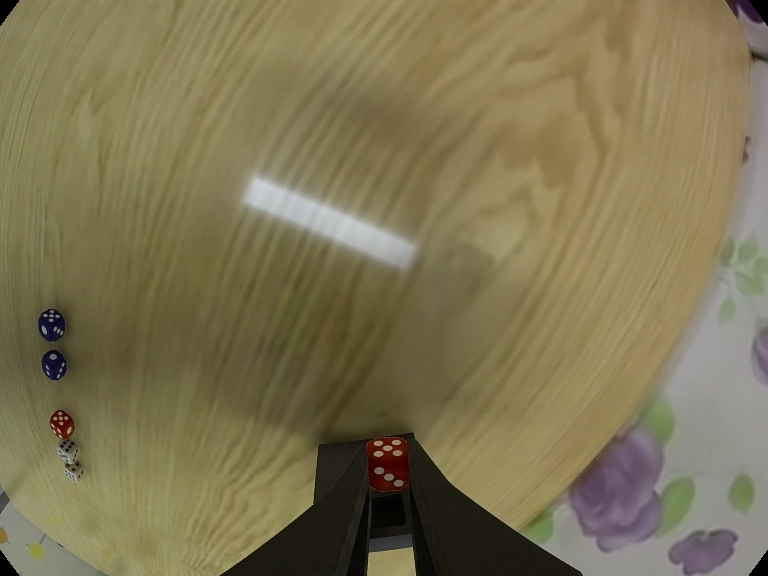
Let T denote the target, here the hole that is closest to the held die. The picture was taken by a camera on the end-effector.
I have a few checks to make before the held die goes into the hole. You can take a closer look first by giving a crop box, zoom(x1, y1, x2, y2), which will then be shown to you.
zoom(340, 420, 490, 570)
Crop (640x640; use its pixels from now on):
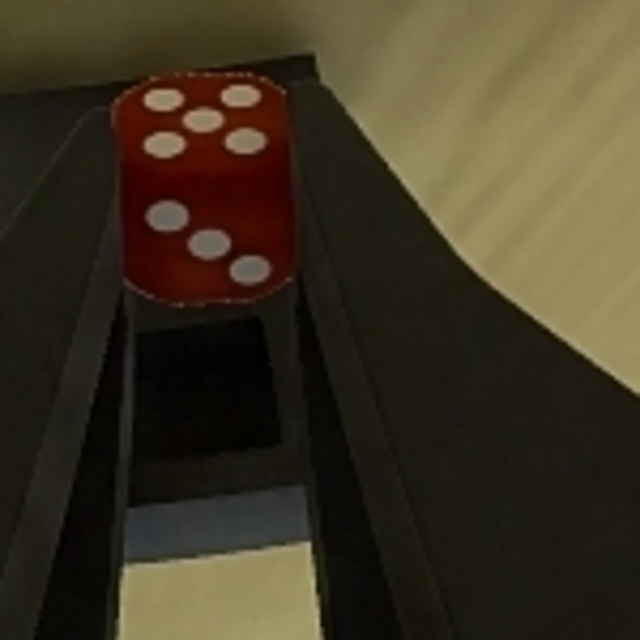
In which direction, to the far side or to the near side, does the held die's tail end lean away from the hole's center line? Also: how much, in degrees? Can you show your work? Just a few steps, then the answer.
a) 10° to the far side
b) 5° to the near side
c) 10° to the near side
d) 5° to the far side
Leading end at (207, 250)
10 mm back along its center line: (204, 158)
If it were straight, that would be at (193, 174)
The difference has a component of 15.9 px to the far side
At about 9.47 px/mm, that's 15.9 / 9.47 = 1.7 mm
Its tail end leans asin(1.7 / 10) = 10° that way, so its leading end points to the near side
Final answer: a
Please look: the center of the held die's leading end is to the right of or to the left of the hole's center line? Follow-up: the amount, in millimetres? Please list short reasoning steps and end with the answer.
Leading end at (207, 250), hole at (190, 389)
Gap along the axis ≈ 17.2 mm
Pushed straight in, it lands at (229, 359)
Its miss has a component of 45.2 px right
Scale that way ≈ 11.41 px/mm
Offset = 45.2 / 11.41 = 4.0 mm
Final answer: right, 4.0 mm
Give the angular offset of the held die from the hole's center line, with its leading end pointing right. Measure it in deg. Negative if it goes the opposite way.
-7
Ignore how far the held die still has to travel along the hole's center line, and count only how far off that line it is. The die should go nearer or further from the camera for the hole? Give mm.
Nearer, 2.5 mm.
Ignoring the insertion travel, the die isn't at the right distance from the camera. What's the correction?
Bring it closer to the camera.
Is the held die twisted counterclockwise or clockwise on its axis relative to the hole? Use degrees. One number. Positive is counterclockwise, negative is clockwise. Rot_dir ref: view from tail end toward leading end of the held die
-3
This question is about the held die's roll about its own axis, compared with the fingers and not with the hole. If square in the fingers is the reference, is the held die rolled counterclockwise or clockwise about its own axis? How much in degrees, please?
counterclockwise, 2°
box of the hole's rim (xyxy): [104, 315, 284, 466]
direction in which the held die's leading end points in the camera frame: [0.03, 0.99, 0.14]
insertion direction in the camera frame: [0.12, 0.94, 0.32]
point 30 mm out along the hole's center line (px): (140, 185)
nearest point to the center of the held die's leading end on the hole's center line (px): (164, 283)
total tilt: 12°
